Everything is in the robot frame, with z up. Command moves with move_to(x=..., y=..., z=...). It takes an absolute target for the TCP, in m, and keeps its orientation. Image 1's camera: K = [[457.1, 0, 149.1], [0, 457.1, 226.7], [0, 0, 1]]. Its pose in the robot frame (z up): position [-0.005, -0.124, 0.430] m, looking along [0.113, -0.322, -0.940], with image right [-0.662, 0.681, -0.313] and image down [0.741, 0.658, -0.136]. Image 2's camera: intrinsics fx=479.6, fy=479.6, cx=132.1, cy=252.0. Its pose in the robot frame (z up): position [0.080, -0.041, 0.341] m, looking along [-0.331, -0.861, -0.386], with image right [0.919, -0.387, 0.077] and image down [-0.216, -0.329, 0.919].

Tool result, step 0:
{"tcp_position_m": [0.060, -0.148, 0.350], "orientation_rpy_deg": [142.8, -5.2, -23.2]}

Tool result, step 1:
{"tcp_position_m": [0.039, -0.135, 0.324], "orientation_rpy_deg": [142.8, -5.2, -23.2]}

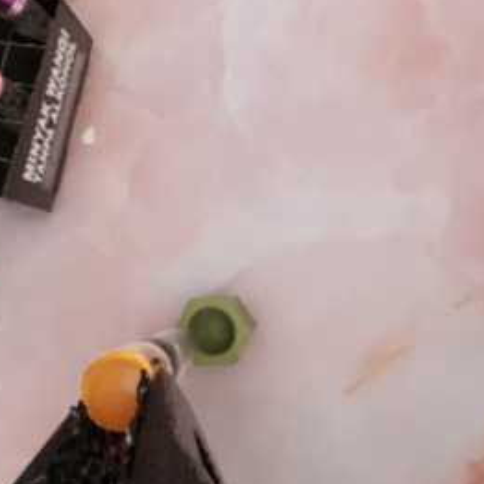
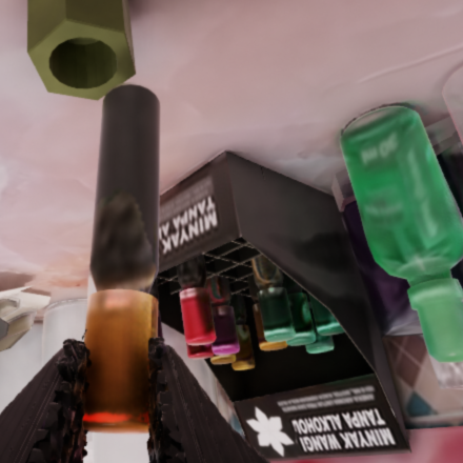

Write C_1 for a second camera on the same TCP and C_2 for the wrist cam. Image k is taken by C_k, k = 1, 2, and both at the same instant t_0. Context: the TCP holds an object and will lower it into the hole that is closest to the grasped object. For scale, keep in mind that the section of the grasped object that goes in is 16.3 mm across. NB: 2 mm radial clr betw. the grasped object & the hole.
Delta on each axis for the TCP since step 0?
[-0.021, 0.013, -0.026]
